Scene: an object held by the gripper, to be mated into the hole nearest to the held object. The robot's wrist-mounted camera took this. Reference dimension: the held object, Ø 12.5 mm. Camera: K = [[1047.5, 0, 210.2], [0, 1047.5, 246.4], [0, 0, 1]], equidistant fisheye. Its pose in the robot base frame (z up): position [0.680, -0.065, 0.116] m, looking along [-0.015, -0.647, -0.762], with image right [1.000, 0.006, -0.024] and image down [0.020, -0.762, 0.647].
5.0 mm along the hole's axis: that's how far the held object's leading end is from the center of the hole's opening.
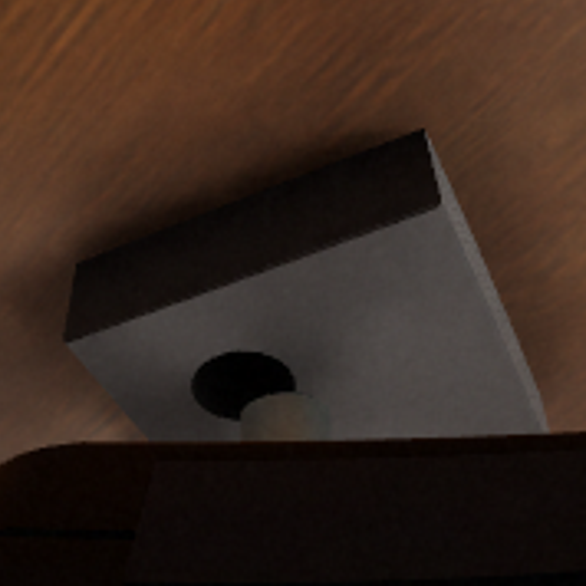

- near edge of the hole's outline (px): [242, 350]
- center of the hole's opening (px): [243, 387]
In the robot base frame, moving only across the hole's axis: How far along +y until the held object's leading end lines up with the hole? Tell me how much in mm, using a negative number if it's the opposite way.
-0.4
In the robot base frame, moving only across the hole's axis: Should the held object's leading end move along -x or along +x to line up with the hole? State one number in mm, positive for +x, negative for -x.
-5.9
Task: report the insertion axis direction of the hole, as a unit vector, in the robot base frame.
[0.00, 0.00, -1.00]
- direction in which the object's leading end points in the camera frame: [0.02, -0.78, 0.63]
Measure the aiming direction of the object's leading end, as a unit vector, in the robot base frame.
[0.00, 0.19, -0.98]
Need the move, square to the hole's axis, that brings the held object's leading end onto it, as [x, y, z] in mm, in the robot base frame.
[-5.9, -0.4, 0.0]
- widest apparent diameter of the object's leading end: 90 px
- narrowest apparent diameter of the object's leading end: 44 px
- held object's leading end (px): [285, 412]
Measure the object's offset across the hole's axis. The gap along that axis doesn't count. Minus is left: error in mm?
5.9 mm
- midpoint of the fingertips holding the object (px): [288, 513]
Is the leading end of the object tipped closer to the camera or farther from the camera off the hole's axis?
closer
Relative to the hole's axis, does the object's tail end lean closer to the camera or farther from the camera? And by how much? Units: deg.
farther, 11 degrees
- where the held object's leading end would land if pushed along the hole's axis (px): [284, 386]
